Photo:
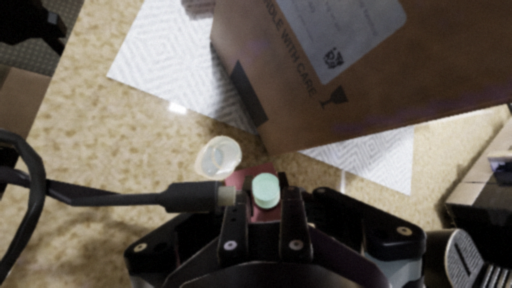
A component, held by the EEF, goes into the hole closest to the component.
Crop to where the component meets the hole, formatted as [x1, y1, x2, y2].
[220, 150, 320, 250]
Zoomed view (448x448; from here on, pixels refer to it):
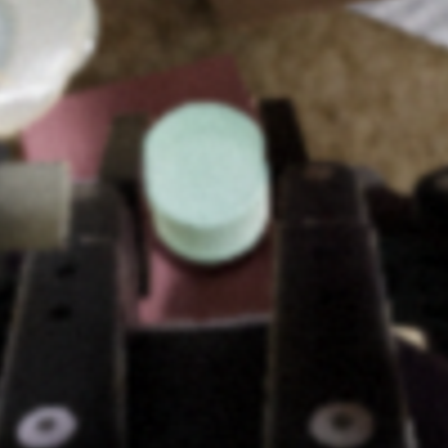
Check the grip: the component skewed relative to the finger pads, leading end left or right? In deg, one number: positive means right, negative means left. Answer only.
0
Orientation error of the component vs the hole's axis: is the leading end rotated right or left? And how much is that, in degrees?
right, 4°
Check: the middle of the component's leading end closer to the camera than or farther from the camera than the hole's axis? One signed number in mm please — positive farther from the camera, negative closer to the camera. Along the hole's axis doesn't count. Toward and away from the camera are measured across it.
-0.2
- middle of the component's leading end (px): (209, 202)
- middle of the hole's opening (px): (206, 215)
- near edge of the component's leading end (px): (207, 262)
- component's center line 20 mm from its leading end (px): (203, 162)
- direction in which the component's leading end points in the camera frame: [0.10, 0.60, 0.79]
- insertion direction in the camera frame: [0.02, 0.65, 0.76]
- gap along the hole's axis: 6.6 mm
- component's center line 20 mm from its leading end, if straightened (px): (211, 156)
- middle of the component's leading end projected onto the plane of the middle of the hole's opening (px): (209, 216)
